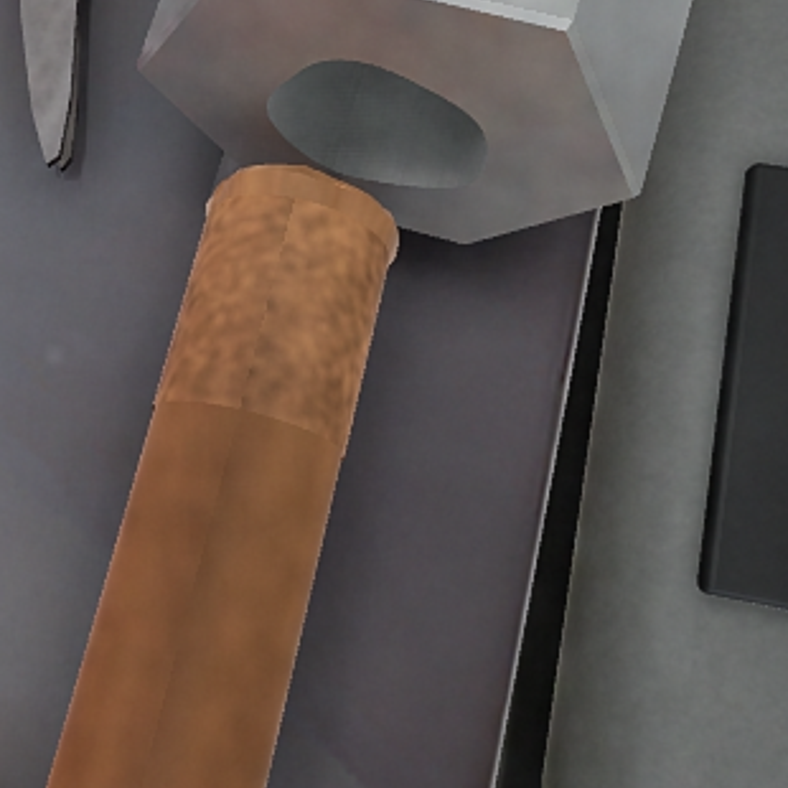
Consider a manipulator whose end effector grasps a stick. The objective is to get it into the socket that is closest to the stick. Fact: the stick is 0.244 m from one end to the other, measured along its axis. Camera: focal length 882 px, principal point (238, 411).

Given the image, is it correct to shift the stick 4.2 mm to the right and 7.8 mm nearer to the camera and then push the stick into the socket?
Not yet. Tilt the stick's rear end 3° to the left and 5° further from the camera, pivoting on its leading end. Then make that move, and push it straight in.
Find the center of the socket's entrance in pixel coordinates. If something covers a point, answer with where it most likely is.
(376, 132)
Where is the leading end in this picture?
(304, 211)
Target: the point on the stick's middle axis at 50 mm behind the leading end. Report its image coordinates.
(168, 739)
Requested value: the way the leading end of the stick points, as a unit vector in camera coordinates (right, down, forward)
[0.25, -0.94, 0.23]
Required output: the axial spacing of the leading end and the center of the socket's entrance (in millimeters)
6.0 mm
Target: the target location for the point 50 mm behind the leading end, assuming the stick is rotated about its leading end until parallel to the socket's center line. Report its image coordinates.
(139, 720)
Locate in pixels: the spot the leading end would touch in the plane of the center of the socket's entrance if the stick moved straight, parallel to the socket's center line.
(322, 155)
